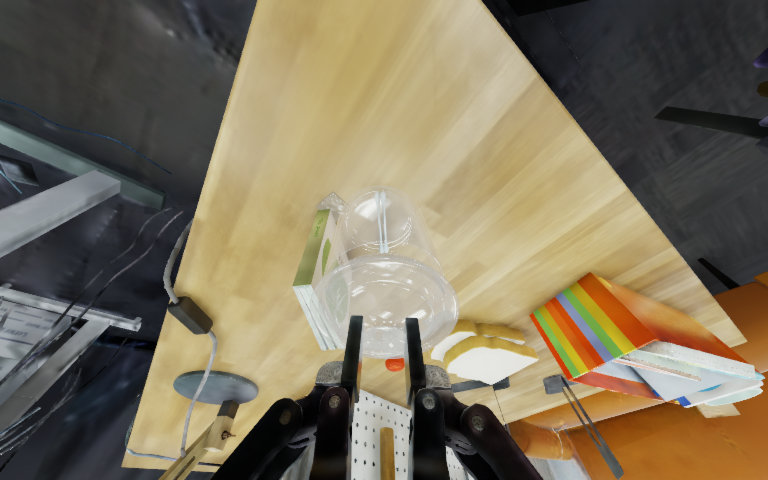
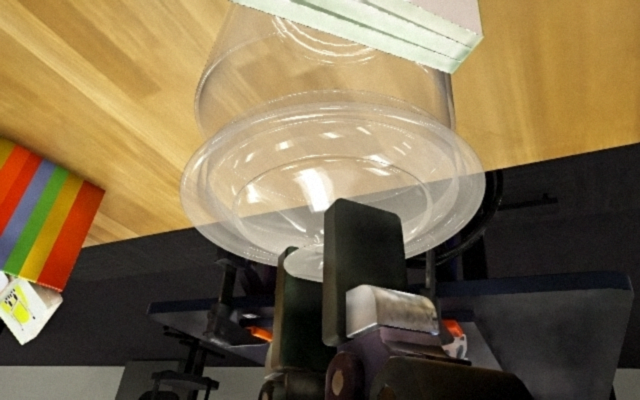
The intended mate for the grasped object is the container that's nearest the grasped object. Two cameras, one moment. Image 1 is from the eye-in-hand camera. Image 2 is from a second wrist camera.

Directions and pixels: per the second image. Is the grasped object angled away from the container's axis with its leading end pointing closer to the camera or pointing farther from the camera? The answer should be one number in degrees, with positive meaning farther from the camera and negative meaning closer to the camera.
1
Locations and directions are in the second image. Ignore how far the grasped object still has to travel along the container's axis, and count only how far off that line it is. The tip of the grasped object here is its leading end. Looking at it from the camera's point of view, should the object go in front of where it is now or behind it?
front
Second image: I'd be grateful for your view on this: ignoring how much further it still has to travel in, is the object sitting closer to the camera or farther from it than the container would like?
farther
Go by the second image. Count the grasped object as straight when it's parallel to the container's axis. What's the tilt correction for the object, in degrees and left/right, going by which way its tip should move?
7° right
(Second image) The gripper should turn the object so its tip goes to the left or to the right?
So the tip goes to the right.
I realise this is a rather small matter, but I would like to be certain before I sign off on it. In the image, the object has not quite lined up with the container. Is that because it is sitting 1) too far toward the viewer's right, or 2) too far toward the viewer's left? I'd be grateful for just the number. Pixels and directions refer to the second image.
1
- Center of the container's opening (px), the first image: (384, 287)
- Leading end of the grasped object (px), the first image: (384, 302)
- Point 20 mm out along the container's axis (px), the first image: (385, 310)
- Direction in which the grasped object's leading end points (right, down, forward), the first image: [0.02, -0.54, 0.84]
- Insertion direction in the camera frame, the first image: [-0.04, -0.62, 0.79]
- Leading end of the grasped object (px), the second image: (330, 182)
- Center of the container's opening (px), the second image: (322, 138)
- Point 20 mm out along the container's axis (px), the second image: (316, 185)
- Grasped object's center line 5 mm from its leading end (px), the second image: (331, 194)
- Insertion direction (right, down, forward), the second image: [0.10, -0.85, 0.52]
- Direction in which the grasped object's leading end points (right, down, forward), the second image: [-0.01, -0.84, 0.54]
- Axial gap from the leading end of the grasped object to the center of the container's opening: 17.0 mm
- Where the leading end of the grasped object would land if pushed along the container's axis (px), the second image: (335, 142)
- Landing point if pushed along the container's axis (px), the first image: (383, 283)
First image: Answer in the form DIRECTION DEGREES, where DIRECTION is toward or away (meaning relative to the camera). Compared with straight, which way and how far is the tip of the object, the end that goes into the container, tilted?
away 6
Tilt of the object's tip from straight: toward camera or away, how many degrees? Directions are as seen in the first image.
Away, 6°
